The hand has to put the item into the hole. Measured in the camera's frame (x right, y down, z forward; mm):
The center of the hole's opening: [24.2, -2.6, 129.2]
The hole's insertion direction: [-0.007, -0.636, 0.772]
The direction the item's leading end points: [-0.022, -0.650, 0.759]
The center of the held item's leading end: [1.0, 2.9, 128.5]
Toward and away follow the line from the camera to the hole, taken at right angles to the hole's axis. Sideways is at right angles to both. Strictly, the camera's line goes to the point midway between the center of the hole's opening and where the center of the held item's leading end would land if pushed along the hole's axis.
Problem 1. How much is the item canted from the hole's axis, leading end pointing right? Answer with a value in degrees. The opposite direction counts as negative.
-1

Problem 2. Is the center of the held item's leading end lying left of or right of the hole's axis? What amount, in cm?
2.35 cm left

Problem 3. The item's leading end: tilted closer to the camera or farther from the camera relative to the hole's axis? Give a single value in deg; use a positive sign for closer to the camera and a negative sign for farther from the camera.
1

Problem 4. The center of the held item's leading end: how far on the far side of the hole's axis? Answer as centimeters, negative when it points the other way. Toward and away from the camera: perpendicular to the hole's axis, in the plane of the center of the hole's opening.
0.01
